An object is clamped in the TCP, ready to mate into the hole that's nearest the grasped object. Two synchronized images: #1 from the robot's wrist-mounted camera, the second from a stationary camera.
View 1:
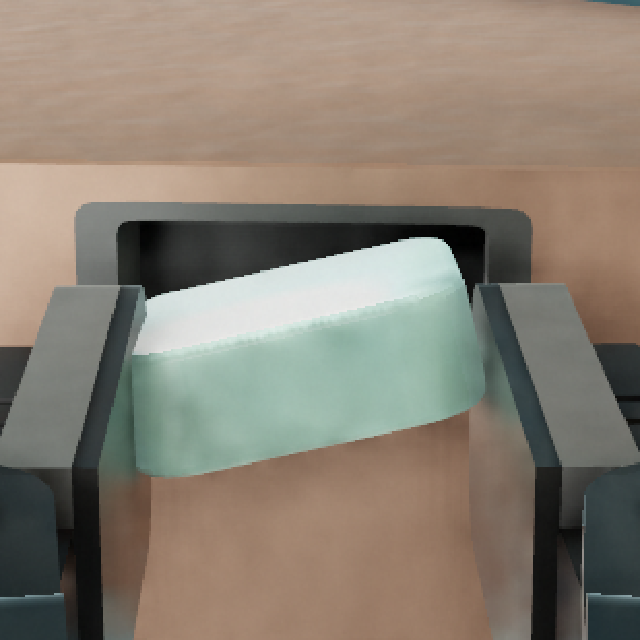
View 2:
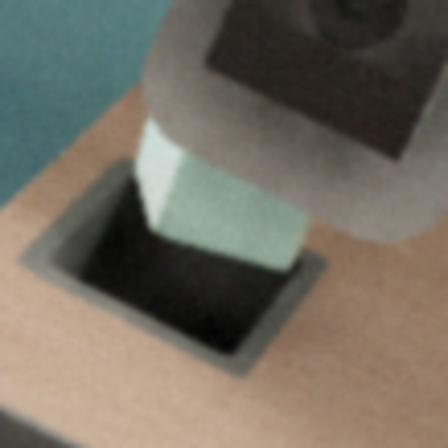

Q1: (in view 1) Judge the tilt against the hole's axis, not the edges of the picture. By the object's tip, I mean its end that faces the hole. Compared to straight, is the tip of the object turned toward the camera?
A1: No
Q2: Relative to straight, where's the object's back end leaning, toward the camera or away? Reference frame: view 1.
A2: It's leaning toward the camera.
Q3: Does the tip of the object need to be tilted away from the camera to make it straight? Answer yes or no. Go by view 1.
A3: no
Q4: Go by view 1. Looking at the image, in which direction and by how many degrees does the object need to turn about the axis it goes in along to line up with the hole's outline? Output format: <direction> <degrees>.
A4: clockwise 13
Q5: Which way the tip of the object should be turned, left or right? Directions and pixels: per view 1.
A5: It should be turned to the right.
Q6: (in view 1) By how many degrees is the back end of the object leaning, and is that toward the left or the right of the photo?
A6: 2°, toward the right.
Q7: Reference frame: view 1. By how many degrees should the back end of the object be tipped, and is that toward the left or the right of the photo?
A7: 2°, toward the left.
